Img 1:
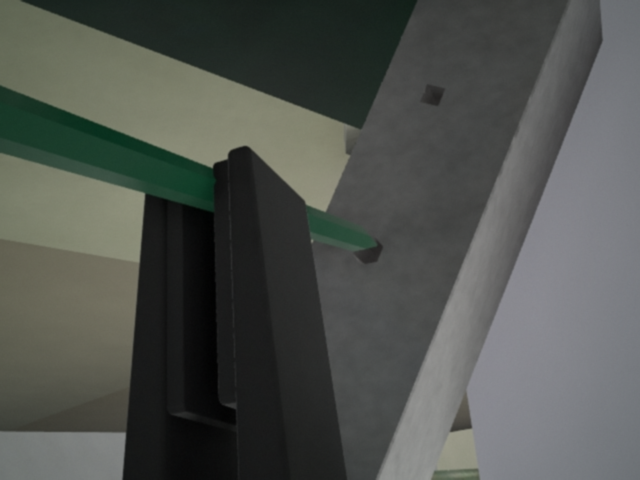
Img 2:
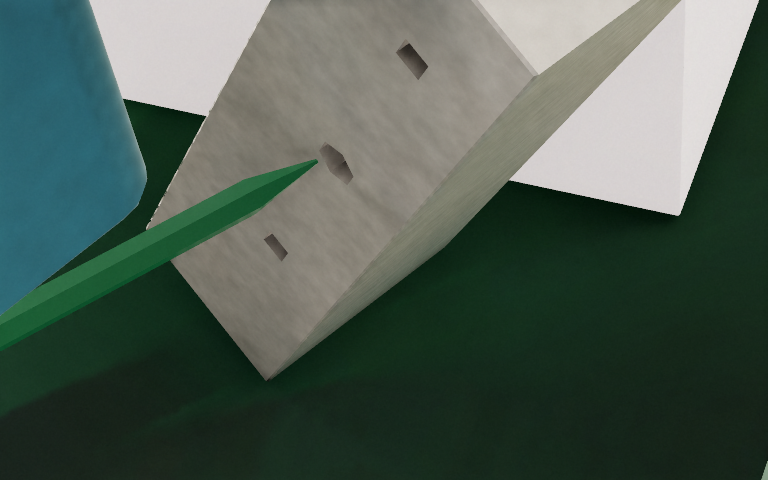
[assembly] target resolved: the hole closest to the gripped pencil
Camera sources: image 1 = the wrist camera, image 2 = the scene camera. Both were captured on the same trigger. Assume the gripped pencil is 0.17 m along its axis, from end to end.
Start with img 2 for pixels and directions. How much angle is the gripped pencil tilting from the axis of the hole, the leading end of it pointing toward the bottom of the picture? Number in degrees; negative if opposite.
6.5
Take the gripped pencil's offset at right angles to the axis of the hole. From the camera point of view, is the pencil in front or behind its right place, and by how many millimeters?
Behind, 2.3 mm
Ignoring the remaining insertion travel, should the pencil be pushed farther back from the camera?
No.
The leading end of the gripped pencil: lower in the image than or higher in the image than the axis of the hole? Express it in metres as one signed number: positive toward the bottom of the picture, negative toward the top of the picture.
-0.0026
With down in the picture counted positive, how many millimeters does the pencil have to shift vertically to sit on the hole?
2.6 mm
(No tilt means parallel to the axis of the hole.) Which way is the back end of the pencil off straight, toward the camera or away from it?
Toward the camera, by 9.5°.
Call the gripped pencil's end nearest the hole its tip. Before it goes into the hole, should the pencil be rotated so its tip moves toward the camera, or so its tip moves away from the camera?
It should be rotated so its tip moves toward the camera.
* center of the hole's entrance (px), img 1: [367, 249]
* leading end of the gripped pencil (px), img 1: [375, 244]
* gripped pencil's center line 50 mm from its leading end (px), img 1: [315, 224]
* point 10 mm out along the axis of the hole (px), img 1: [356, 240]
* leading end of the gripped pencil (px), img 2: [316, 161]
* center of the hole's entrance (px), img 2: [336, 163]
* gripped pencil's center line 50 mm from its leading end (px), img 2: [111, 270]
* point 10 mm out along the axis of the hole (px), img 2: [297, 191]
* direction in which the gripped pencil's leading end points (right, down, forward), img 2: [0.73, -0.42, 0.55]
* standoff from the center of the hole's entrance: 0.0021 m
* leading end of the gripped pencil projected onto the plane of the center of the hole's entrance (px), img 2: [324, 155]
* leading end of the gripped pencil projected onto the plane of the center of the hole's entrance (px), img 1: [378, 246]
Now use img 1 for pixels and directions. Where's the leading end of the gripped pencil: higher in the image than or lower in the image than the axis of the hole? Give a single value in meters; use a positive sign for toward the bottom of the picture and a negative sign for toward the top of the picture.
-0.0005
